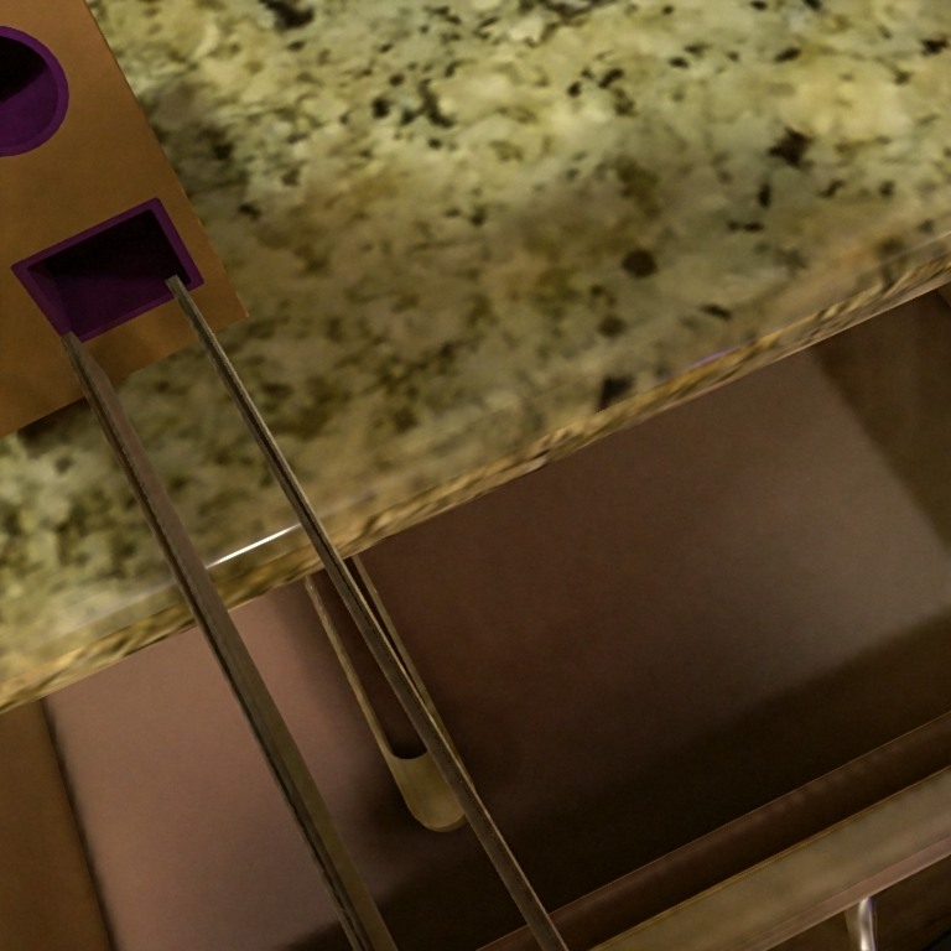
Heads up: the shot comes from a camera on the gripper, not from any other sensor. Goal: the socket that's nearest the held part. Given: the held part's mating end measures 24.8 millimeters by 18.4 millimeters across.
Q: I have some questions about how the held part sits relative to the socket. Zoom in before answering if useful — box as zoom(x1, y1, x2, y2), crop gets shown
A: zoom(0, 160, 590, 750)
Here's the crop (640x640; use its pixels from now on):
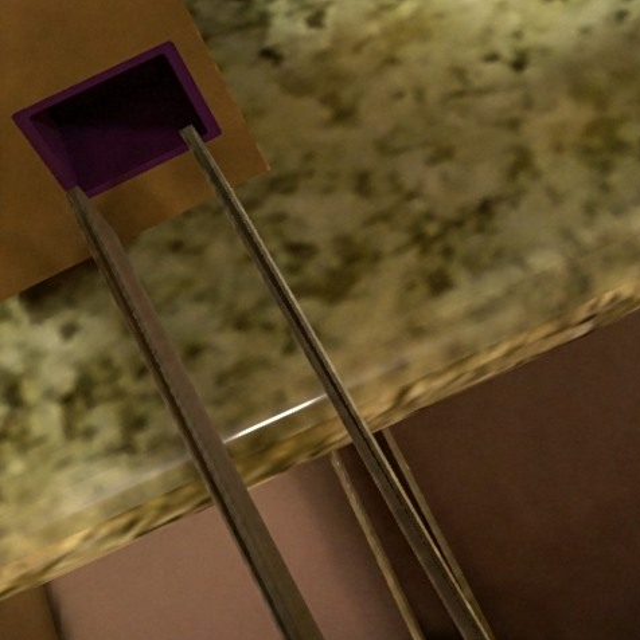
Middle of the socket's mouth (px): (121, 125)
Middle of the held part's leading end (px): (146, 183)
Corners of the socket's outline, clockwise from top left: (27, 117), (163, 52), (208, 132), (82, 193)
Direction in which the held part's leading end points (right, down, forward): [-0.50, -0.72, 0.48]
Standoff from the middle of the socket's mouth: 12.7 mm
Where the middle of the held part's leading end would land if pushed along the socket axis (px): (129, 143)
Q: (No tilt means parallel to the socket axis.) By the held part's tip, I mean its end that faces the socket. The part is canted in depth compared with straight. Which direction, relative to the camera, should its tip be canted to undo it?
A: Away from the camera
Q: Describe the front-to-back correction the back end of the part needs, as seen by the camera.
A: Leaning toward the camera
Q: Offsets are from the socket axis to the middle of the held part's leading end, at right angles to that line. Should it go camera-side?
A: Yes.
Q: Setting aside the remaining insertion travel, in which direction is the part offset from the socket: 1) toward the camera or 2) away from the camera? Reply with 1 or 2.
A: 2
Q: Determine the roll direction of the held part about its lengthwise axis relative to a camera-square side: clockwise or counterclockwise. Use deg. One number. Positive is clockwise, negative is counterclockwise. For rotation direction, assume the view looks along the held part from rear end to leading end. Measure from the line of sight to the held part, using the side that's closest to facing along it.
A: -5
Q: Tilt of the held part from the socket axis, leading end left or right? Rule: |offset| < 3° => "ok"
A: Left
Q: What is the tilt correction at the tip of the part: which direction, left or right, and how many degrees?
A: Right, 4°
